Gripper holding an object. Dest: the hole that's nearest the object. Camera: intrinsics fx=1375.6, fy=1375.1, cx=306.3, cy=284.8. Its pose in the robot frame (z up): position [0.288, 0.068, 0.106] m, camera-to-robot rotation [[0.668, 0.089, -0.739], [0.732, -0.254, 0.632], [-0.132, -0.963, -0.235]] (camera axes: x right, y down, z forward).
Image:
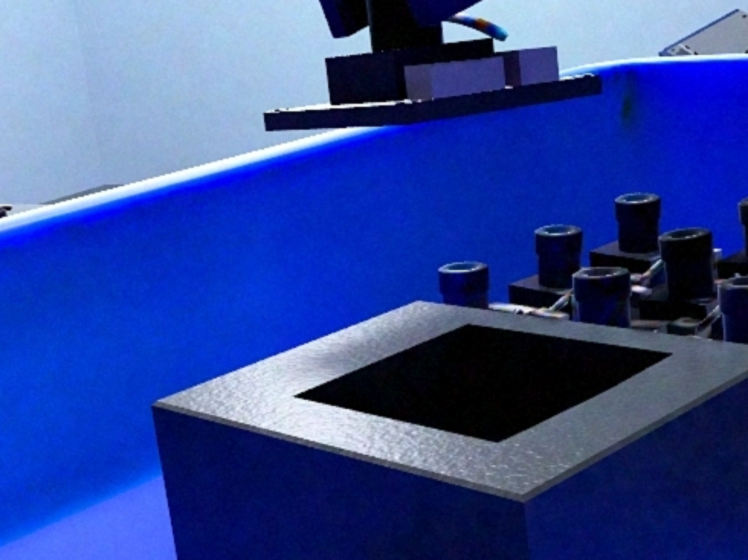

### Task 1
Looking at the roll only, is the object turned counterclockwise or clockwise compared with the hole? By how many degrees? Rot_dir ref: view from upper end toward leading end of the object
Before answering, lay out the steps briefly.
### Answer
Across its leading end, its midline runs from [330, 128] to [519, 98]
Matched to the hole, that would run from [342, 127] to [506, 99]
So it's rolled about 8° clockwise
Answer: Clockwise, 8°
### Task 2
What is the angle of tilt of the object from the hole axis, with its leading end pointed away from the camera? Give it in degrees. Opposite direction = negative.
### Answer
-4
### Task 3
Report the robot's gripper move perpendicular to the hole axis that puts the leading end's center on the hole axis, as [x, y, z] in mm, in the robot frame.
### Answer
[17.5, -13.4, 0.0]
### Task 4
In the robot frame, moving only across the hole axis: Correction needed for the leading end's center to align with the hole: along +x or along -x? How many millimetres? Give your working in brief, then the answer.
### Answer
Move right ≈ 3.7 mm, along [0.73, 0.68, 0.00]
Move farther from the camera ≈ -21.7 mm, along [-0.68, 0.73, 0.00]
x: 3.7 × 0.73 + -21.7 × -0.68 = 17.5 mm
Answer: +x, 17.5 mm
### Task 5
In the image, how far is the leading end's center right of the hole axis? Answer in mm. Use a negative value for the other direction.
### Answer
-3.7
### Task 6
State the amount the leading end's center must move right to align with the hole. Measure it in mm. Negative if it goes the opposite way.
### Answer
+3.7
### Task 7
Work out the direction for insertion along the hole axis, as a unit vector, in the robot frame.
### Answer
[0.00, 0.00, -1.00]
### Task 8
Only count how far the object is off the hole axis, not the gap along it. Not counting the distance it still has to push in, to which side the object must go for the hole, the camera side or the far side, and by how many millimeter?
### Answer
To the camera side, 21.7 mm.
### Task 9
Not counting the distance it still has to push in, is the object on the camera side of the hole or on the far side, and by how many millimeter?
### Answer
On the far side, 21.7 mm.
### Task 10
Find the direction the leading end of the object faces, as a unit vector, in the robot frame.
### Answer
[0.05, -0.06, -1.00]
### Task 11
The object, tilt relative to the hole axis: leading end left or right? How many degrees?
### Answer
0°
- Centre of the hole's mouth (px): [482, 375]
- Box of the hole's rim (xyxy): [291, 323, 678, 444]
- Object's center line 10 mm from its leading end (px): [422, 49]
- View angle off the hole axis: 72°
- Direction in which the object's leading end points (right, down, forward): [0.12, 0.98, 0.16]
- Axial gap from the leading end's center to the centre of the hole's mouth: 36.9 mm
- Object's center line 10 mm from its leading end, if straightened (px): [422, 49]
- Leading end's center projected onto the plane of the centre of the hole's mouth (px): [454, 336]
